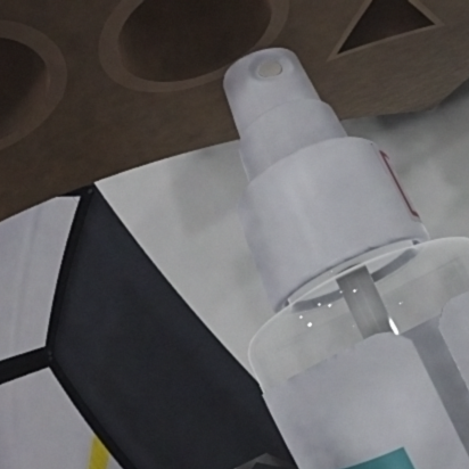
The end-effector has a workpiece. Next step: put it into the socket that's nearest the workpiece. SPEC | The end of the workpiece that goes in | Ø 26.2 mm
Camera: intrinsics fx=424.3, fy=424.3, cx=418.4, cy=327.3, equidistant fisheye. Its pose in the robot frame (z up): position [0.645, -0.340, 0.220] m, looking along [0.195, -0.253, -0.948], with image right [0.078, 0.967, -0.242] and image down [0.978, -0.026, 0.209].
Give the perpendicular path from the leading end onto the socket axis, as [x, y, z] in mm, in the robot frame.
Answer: [2.3, -7.4, 6.3]
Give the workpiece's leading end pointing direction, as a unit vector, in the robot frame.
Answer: [-0.91, -0.40, -0.10]
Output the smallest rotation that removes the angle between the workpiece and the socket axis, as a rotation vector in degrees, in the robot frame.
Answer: [-2, 6, -6]
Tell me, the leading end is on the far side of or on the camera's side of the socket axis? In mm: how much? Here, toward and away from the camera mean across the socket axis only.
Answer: 1.7 mm to the far side
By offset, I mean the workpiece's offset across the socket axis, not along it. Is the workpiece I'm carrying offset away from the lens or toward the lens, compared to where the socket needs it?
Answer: It's offset away from the lens.
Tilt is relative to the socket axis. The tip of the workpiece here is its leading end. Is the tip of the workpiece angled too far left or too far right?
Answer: Too far left
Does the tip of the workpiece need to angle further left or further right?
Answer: Further right
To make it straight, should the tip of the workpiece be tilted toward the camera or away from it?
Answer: The tip should be tilted 8° toward the camera.
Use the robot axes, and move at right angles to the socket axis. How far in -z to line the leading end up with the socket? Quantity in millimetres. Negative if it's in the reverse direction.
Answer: -6.3
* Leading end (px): [259, 71]
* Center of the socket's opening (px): [195, 33]
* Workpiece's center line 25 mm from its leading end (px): [304, 173]
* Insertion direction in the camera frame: [-0.37, -0.92, -0.11]
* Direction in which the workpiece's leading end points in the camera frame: [-0.44, -0.90, 0.02]
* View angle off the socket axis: 49°
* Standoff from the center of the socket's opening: 14.1 mm
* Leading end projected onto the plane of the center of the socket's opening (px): [243, 21]
